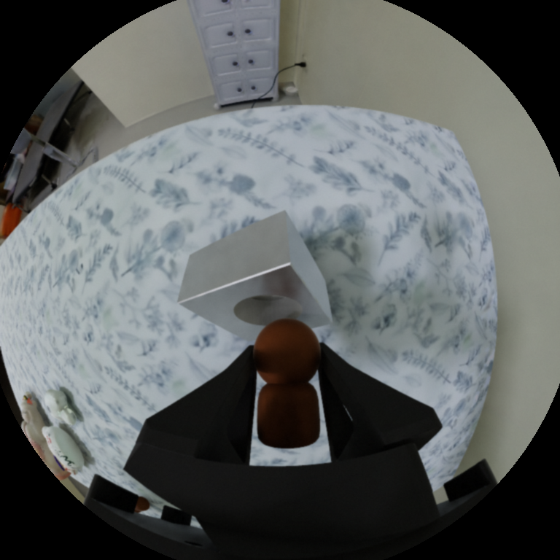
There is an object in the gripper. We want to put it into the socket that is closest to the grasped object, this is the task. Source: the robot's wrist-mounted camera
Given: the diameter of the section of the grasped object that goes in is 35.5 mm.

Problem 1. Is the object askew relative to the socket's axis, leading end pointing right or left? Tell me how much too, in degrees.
1 deg right
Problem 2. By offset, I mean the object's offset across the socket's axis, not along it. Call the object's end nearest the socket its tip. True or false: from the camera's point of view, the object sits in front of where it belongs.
False
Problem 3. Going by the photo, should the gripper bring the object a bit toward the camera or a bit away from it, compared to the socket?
A bit toward the camera, 6.8 mm.
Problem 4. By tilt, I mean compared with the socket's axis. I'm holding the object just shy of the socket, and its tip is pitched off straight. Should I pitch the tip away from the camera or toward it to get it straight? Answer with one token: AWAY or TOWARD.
AWAY
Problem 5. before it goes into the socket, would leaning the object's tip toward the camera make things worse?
yes
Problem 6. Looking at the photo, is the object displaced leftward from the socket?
No
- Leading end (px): (286, 319)
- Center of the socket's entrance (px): (268, 312)
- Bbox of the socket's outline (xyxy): [233, 295, 302, 325]
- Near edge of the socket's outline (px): (265, 294)
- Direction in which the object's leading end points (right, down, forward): [-0.02, -0.89, 0.46]
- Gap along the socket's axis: 1.3 mm
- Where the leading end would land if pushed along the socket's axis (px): (285, 317)
